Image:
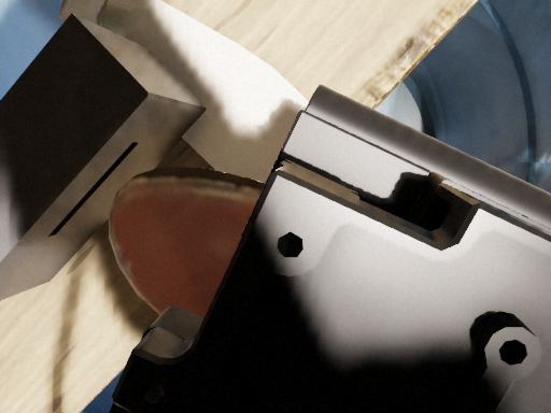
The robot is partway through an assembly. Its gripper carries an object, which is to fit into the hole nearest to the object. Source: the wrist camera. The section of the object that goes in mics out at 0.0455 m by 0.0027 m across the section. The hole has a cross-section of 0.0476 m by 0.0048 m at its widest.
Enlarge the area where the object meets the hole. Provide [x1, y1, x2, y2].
[0, 10, 340, 350]
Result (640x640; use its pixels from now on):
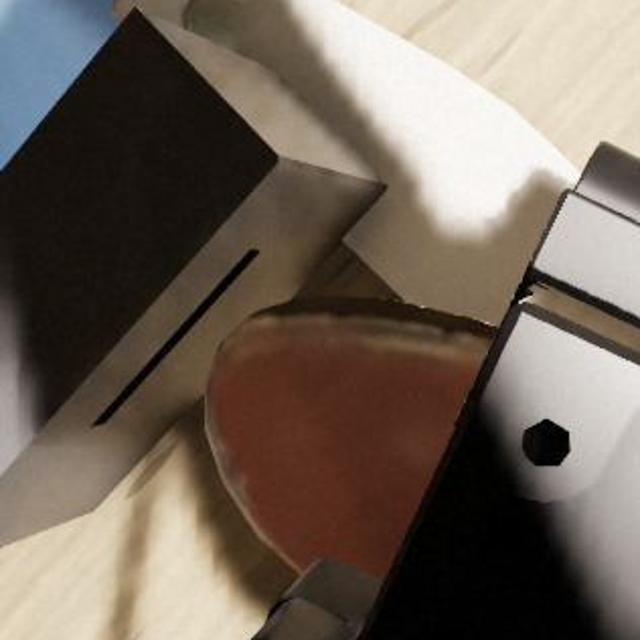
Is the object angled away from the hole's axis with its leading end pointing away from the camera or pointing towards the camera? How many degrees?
away, 8°
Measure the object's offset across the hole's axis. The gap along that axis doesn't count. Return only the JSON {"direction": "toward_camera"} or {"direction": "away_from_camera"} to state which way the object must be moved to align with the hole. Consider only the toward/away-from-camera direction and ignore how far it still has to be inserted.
{"direction": "away_from_camera"}
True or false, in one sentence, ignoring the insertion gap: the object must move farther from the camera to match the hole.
True, it must move farther from the camera.
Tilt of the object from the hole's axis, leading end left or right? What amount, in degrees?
left, 15°
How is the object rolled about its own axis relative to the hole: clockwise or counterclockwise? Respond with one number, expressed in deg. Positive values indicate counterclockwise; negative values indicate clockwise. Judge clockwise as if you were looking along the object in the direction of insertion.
+1
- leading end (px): (216, 358)
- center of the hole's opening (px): (174, 340)
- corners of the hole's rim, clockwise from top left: (250, 249), (262, 249), (104, 423), (89, 427)
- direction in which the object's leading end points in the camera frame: [-0.87, -0.49, 0.13]
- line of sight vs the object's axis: 68°
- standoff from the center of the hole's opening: 15.1 mm
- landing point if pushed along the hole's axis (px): (153, 291)
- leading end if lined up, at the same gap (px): (228, 398)
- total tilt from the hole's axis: 17°
